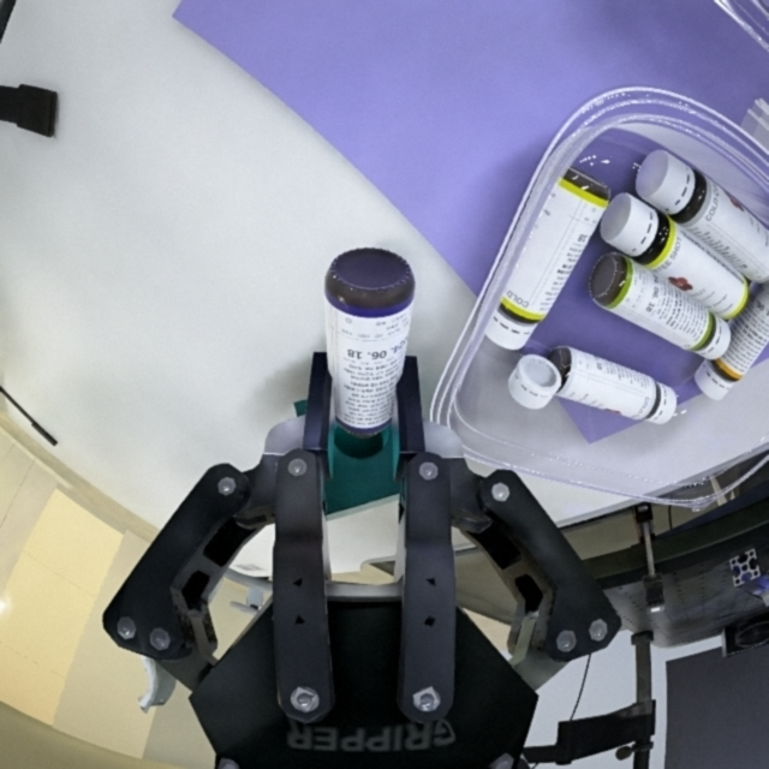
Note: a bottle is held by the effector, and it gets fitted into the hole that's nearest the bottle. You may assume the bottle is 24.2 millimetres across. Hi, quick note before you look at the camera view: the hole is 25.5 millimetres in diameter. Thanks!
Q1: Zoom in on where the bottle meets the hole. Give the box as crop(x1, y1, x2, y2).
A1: crop(170, 190, 510, 530)
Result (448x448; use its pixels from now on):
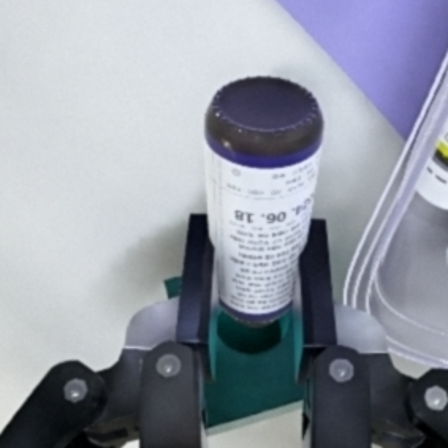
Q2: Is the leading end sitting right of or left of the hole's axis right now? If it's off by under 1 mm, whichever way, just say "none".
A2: none
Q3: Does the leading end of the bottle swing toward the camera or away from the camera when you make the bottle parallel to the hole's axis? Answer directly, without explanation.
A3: away
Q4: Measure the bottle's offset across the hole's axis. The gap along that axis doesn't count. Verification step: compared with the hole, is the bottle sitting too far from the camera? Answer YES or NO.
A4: NO
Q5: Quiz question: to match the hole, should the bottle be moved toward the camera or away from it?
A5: Away from it
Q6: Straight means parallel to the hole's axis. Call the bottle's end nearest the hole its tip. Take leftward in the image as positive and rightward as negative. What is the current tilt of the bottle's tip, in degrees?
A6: -5°
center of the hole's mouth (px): (250, 316)
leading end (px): (254, 304)
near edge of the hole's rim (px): (242, 353)
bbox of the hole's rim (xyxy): [212, 280, 288, 354]
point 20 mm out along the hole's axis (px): (254, 297)
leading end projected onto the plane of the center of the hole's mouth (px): (250, 322)
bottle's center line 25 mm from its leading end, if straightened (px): (261, 273)
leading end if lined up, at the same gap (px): (254, 298)
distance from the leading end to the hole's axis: 2.0 mm
